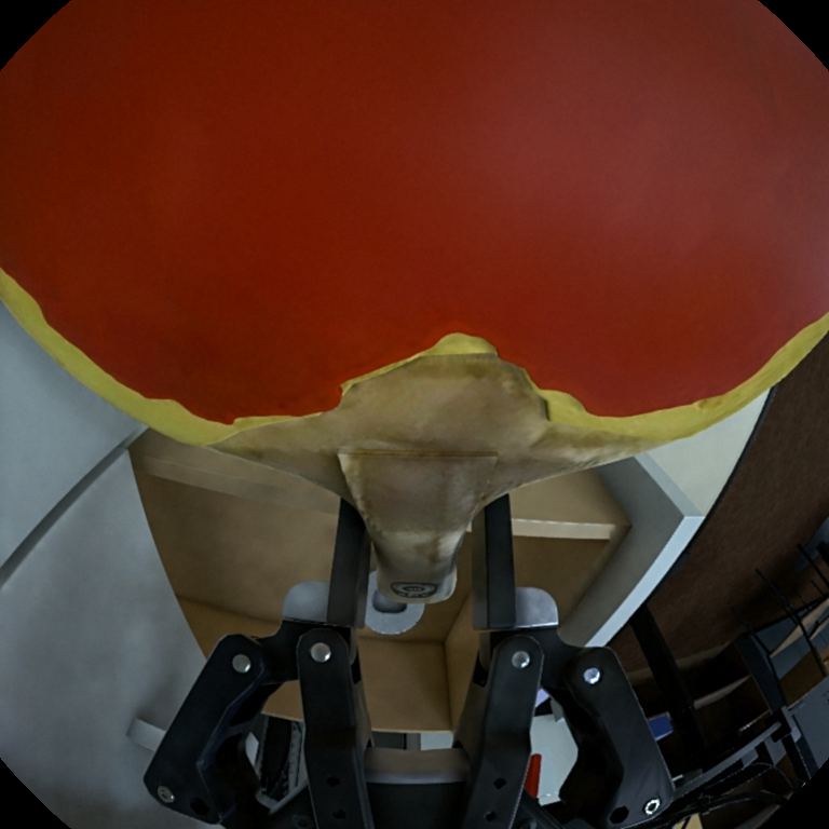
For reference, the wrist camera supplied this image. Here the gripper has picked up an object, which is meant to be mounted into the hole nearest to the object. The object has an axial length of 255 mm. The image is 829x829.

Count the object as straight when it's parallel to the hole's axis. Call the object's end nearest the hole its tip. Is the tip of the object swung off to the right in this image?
Yes.
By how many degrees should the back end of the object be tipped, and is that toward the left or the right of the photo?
5°, toward the right.
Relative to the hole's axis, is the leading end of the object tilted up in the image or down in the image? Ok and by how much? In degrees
9 degrees down
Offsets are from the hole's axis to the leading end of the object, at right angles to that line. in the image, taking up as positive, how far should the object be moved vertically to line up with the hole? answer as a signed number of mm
-7 mm
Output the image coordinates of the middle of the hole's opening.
(390, 600)
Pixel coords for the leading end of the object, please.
(416, 575)
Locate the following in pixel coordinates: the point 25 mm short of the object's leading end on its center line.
(418, 560)
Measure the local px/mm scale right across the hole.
1.1
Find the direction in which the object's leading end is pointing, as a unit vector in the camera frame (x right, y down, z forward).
[-0.02, 0.62, 0.78]
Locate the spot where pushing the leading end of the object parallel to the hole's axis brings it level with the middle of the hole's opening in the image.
(393, 593)
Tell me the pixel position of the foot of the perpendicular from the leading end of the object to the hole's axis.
(409, 591)
